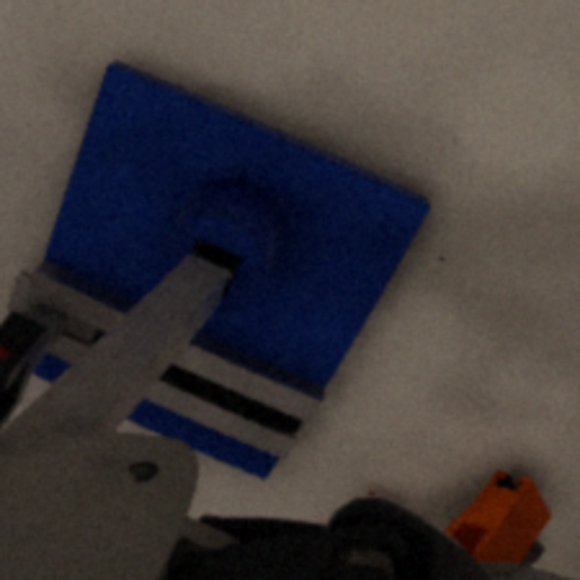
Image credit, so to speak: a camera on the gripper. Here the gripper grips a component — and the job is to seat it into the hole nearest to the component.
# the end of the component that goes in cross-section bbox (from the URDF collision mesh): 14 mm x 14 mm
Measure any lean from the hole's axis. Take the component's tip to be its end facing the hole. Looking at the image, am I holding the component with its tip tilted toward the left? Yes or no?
No

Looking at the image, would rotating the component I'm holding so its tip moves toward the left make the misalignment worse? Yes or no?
No

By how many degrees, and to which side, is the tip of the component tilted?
9° to the right
